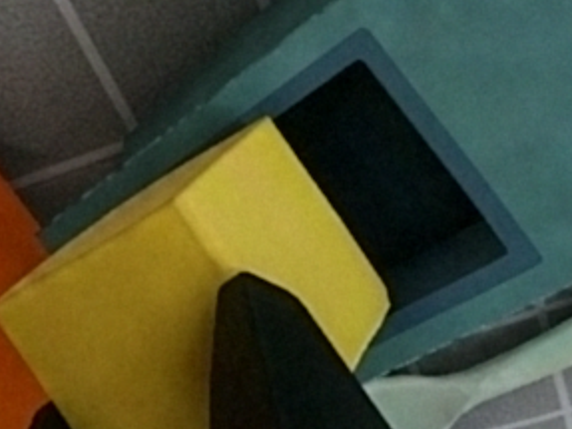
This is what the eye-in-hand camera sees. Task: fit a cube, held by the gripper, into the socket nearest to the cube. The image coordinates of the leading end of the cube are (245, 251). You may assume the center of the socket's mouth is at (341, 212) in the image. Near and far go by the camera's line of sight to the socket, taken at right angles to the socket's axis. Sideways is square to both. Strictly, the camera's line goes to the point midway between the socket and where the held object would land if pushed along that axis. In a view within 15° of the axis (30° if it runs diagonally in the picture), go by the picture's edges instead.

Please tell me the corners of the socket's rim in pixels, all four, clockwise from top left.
(192, 177), (361, 55), (511, 252), (323, 350)

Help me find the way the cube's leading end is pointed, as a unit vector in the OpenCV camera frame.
[0.37, -0.32, 0.87]

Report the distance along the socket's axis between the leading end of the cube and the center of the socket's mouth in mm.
4.0 mm

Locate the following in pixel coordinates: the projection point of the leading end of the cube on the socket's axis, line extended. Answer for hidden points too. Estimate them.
(333, 223)

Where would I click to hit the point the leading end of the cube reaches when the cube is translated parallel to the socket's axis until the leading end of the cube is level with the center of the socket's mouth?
(254, 240)

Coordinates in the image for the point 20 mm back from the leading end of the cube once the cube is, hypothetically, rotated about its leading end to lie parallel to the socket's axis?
(192, 315)

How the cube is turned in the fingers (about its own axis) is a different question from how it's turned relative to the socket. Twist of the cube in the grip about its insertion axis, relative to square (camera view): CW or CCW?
CW

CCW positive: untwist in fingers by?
+6.1°

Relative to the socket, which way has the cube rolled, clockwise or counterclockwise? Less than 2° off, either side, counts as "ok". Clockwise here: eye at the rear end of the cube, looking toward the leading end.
Clockwise

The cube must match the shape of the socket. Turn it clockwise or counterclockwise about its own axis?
Counterclockwise

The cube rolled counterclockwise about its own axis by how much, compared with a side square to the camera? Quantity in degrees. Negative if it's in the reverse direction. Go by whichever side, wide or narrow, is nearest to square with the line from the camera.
-20.5

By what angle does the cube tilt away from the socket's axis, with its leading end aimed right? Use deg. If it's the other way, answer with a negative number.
-1.1

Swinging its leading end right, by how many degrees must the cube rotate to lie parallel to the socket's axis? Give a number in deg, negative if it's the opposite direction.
1.1

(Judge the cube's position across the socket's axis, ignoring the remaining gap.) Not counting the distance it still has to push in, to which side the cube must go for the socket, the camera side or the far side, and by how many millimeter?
To the camera side, 14.0 mm.

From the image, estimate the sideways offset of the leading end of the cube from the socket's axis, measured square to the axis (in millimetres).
16.3 mm
